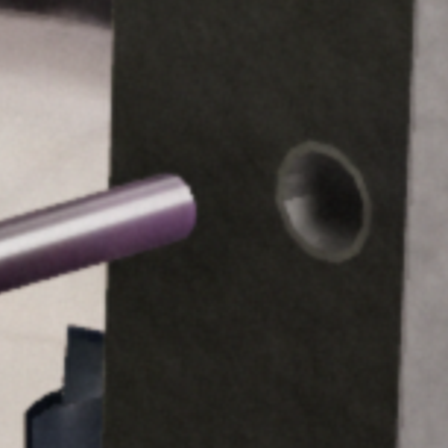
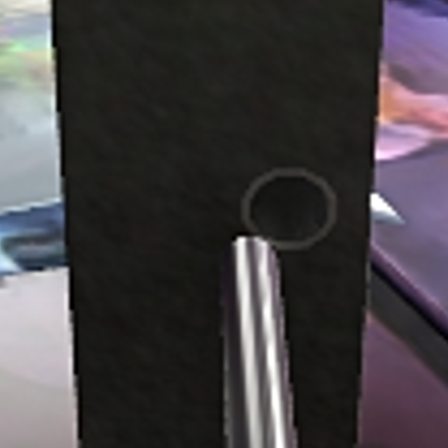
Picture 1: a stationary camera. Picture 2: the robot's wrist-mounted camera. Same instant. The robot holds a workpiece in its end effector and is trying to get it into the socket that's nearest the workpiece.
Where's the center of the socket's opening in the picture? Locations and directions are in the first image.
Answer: (323, 202)
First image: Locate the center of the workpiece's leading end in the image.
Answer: (171, 206)
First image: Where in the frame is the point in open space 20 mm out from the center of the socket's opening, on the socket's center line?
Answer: (207, 237)
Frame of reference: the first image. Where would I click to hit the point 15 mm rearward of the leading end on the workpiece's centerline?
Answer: (82, 235)
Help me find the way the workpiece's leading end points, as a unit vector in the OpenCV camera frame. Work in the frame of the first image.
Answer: [0.65, -0.20, 0.73]
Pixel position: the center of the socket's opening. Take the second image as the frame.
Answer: (289, 209)
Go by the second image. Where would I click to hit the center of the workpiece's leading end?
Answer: (248, 260)
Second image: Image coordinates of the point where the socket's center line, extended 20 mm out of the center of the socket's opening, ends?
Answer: (300, 275)
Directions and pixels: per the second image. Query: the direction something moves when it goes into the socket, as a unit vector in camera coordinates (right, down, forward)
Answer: [-0.03, -0.51, 0.86]
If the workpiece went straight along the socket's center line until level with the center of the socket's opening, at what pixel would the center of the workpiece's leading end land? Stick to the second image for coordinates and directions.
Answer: (242, 200)
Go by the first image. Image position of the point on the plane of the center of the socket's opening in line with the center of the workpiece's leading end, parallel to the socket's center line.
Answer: (277, 175)
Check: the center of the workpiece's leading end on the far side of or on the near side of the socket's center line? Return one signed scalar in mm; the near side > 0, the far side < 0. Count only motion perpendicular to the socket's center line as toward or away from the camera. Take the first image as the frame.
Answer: -6
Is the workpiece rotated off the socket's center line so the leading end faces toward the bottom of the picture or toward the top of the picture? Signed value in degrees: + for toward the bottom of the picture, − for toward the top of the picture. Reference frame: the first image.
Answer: -0.8
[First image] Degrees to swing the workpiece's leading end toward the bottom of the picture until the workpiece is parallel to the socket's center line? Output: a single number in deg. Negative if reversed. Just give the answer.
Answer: 0.8
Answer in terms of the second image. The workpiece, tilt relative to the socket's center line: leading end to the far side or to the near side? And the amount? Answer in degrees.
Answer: Near side, 0.7°
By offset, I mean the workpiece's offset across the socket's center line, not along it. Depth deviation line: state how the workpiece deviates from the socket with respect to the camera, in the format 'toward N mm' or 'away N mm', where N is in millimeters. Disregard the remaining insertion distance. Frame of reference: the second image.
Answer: toward 3 mm
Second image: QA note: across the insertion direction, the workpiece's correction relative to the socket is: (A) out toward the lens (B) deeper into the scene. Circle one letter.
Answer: B
